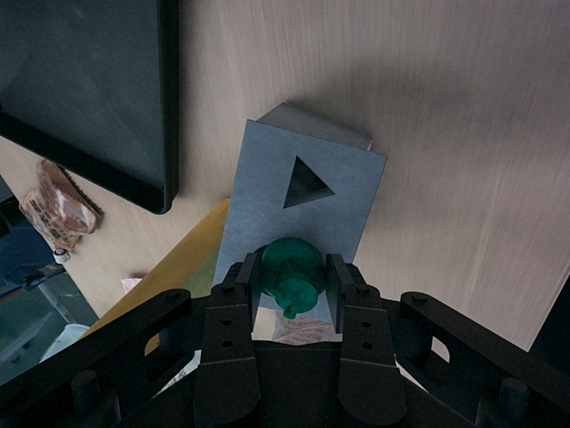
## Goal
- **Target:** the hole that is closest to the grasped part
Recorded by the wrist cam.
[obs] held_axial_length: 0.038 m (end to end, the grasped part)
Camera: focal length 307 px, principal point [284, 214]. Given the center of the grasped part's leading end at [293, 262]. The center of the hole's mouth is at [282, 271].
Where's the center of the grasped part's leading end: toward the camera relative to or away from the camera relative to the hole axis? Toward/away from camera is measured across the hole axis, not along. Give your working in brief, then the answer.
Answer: Leading end at [293, 262], hole at [282, 271]
Gap along the axis ≈ 0.3 mm
Pushed straight in, it lands at [293, 261]
Its miss has a component of 9.5 px toward the camera
Scale that way ≈ 1.63 px/mm
Offset = 9.5 / 1.63 = 5.8 mm
Answer: Toward
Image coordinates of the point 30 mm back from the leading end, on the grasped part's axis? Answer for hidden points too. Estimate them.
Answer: [295, 289]
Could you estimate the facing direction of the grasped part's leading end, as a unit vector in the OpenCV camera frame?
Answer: [-0.01, -0.28, 0.96]
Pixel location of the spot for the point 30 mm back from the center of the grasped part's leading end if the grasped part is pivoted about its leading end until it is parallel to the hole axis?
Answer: [295, 288]
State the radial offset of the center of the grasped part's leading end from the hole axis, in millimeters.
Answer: 8.7 mm
